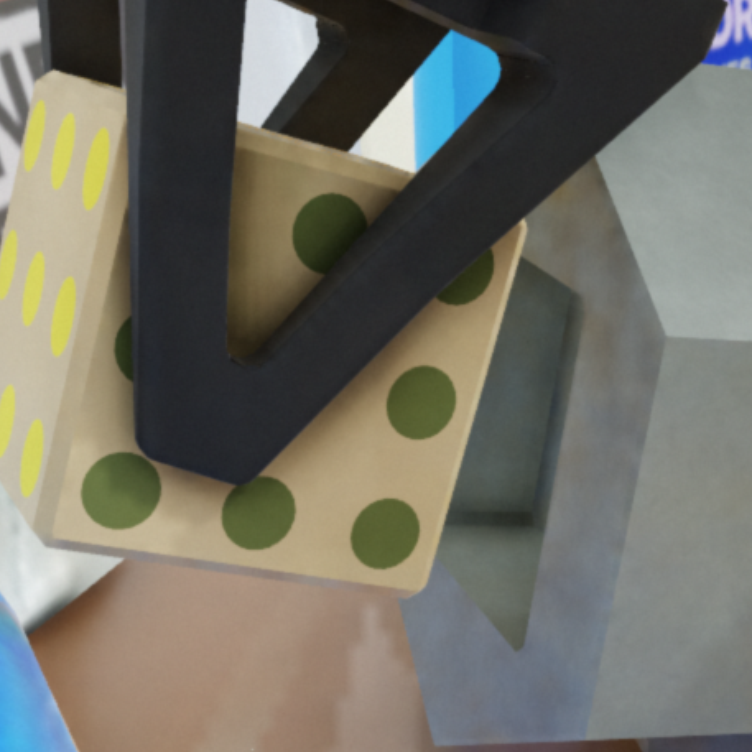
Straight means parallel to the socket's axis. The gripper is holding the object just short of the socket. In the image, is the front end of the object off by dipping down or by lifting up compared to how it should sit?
down

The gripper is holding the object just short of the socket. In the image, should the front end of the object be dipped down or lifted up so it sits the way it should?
up

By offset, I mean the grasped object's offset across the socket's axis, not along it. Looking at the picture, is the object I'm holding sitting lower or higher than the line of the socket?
higher

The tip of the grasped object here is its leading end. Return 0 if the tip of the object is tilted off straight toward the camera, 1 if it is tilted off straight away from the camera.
1

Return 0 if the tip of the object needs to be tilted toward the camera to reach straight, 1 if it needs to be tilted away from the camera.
0

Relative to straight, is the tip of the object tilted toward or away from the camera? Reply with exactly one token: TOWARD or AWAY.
AWAY

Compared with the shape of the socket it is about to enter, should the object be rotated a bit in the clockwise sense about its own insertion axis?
Yes

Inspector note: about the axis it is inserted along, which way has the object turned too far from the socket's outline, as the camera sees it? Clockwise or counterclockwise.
counterclockwise

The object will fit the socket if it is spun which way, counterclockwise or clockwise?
clockwise

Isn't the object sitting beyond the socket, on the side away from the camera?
No

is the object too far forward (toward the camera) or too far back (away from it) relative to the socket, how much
too far forward, 15.1 mm

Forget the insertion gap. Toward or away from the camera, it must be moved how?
Away from the camera
